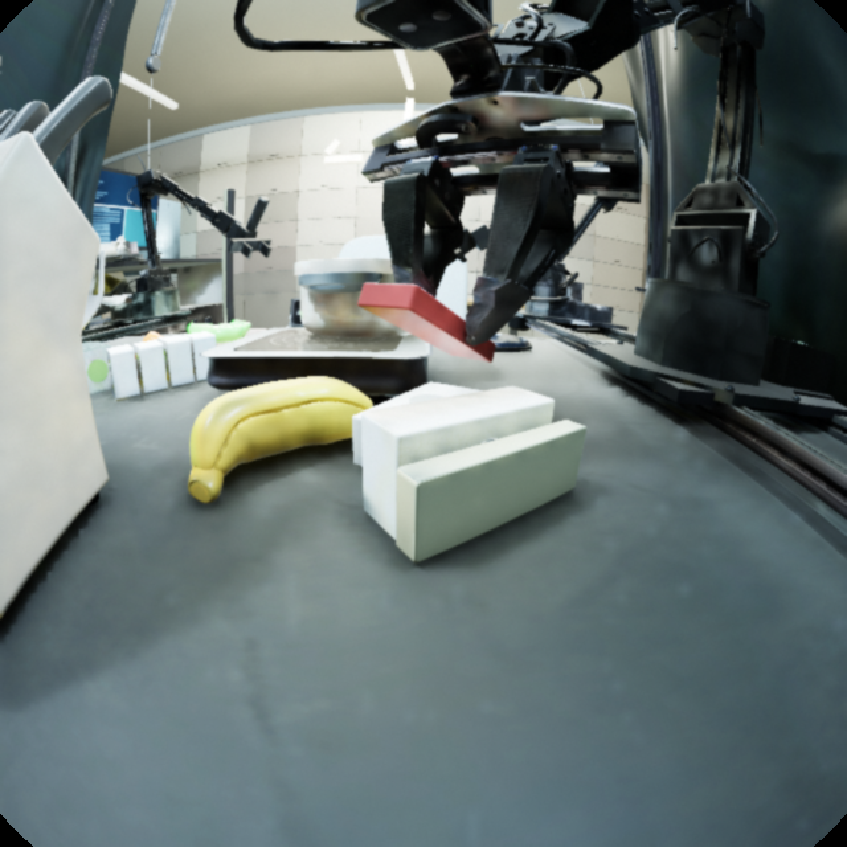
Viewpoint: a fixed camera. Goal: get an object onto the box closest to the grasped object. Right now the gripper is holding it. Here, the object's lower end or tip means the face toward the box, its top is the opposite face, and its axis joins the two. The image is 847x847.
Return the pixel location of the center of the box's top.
(430, 400)
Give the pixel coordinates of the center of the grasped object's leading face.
(434, 337)
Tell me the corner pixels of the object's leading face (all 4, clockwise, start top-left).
(355, 305), (409, 309), (492, 363), (449, 355)
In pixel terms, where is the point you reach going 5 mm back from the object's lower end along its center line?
(437, 326)
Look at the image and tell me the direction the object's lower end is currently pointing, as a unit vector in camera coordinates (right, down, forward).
[-0.26, 0.97, 0.04]
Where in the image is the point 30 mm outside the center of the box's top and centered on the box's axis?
(433, 333)
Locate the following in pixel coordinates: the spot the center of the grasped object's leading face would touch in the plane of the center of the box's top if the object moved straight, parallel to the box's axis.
(431, 402)
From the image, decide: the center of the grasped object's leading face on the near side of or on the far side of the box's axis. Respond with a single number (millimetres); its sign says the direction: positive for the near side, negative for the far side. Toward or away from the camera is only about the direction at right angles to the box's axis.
+3.4
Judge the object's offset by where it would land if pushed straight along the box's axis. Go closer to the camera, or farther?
Farther.
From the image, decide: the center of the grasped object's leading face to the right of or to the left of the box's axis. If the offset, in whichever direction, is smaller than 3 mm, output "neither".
neither
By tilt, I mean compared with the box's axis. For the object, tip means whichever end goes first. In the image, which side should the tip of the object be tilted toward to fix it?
Right
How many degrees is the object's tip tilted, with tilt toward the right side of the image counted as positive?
-12°
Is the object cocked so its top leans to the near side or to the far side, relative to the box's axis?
Far side
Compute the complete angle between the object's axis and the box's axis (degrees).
22°
